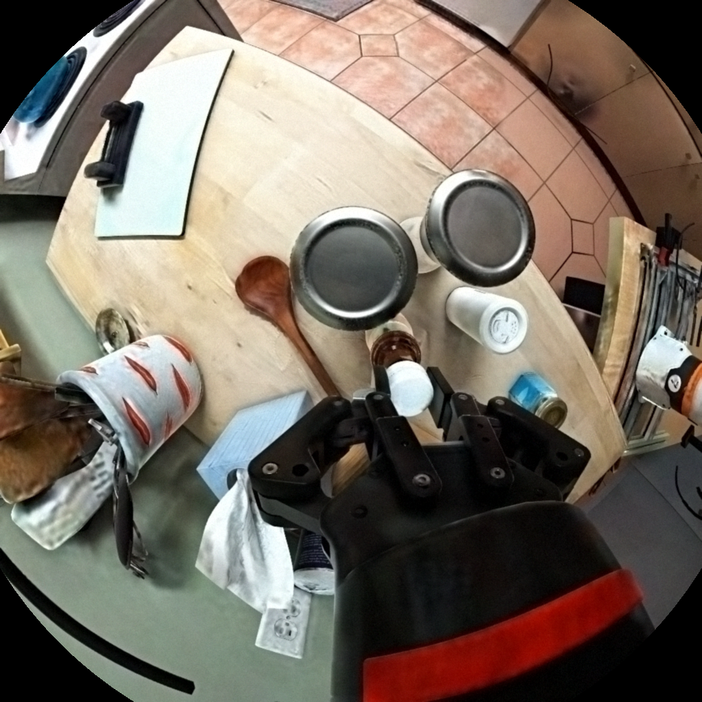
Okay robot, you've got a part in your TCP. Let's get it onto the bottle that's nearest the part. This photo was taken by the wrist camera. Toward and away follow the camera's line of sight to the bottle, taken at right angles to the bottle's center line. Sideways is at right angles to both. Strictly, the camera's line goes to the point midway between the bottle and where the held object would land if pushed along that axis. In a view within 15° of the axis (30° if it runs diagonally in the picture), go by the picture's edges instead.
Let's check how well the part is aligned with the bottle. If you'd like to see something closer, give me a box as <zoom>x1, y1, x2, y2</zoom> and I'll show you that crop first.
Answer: <zoom>350, 320, 450, 420</zoom>
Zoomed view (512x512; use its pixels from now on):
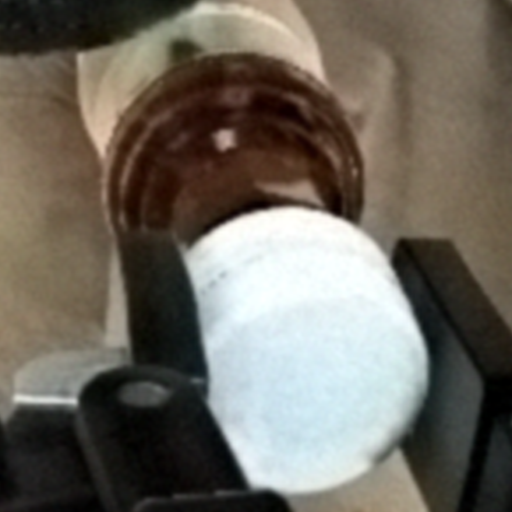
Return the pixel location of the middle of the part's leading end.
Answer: (278, 316)
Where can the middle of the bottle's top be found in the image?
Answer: (263, 271)
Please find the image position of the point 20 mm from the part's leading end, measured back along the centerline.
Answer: (309, 401)
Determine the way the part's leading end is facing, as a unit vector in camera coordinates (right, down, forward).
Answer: [0.00, -0.37, 0.93]
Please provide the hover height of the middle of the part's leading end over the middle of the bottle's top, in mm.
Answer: 27 mm
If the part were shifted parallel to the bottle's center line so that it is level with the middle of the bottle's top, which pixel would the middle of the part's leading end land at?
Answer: (252, 238)
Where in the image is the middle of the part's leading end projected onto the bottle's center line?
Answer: (290, 353)
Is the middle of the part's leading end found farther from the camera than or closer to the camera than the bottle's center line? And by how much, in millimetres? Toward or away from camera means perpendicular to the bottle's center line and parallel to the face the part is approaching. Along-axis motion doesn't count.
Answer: Closer, 5 mm
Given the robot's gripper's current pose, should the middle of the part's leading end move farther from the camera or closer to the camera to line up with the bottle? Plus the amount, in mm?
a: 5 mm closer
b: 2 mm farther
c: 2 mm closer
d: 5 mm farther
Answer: d
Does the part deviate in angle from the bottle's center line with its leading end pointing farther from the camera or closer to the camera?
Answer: Closer
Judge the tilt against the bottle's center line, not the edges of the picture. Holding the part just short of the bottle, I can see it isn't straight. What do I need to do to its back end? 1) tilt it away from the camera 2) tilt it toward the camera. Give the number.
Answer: 2
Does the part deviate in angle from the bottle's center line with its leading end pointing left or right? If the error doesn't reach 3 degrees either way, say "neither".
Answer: neither
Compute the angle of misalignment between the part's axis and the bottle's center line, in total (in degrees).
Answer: 5 degrees
